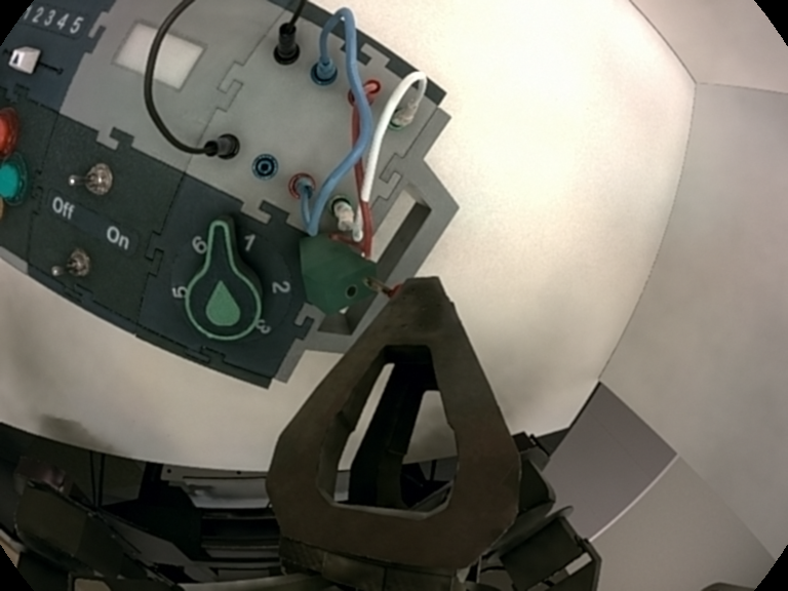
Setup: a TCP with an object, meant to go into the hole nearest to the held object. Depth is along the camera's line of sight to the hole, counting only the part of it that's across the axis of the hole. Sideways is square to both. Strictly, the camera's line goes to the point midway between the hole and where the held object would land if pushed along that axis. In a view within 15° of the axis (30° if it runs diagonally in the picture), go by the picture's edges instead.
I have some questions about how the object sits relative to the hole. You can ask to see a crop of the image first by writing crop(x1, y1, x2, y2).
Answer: crop(320, 230, 430, 340)
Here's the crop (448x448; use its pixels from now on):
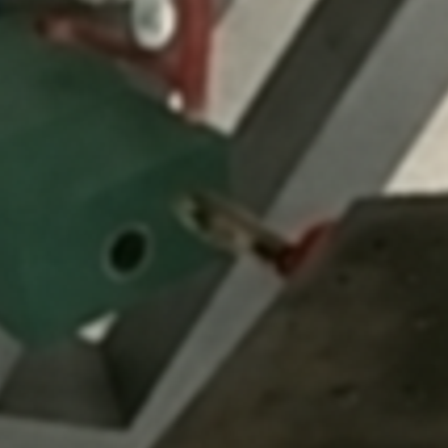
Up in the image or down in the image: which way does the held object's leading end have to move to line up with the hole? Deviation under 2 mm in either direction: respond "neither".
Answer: down
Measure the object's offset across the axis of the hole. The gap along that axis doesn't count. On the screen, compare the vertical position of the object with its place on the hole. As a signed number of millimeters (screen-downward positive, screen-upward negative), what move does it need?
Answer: +7 mm
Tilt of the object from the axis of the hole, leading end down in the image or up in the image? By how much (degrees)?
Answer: up, 1.0°
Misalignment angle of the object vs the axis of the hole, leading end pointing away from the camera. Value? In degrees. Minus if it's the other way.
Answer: -3.4
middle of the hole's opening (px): (128, 251)
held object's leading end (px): (179, 199)
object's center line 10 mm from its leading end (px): (250, 240)
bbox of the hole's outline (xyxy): [107, 227, 148, 275]
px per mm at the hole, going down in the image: 10.3
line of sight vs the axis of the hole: 44.3°
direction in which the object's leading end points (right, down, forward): [-0.70, -0.41, 0.58]
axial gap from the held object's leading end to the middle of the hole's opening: 2 mm
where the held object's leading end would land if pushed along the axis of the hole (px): (166, 191)
